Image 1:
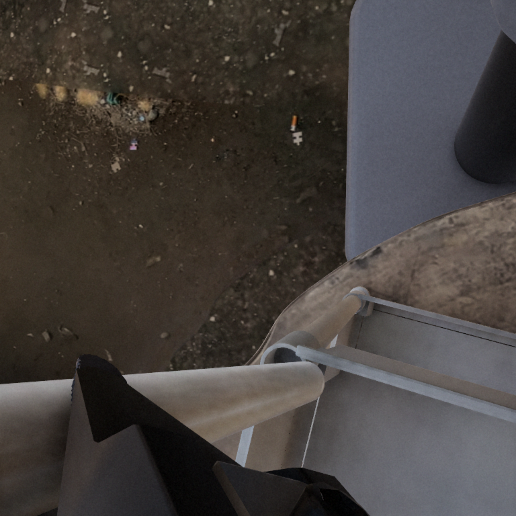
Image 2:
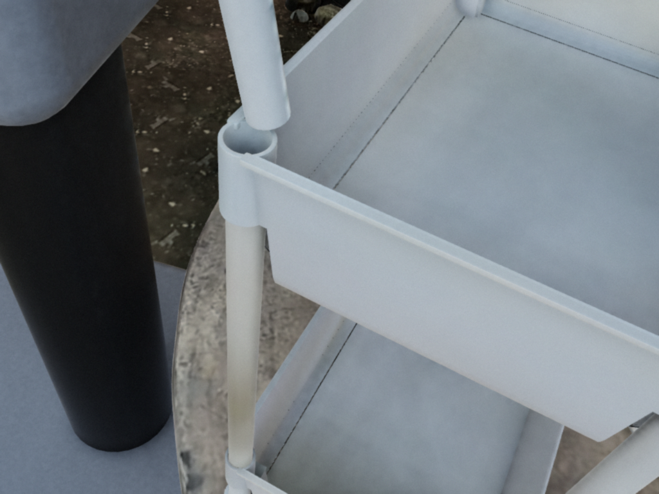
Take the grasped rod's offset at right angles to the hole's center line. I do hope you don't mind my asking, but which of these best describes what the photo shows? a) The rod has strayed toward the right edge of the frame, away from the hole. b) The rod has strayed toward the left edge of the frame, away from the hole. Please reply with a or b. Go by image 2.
a
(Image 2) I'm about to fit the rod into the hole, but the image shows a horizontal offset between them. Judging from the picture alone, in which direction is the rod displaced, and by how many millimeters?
Right, 6 mm.
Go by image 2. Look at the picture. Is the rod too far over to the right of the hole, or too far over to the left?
right
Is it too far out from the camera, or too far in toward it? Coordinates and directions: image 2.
Too far out from the camera, 7 mm.
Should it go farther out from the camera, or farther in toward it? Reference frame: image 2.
Farther in toward the camera, 7 mm.
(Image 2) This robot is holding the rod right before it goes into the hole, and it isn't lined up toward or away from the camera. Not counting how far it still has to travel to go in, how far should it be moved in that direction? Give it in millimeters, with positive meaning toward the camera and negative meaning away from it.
+7 mm
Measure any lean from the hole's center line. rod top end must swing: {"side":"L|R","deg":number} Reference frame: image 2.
{"side":"R","deg":11}
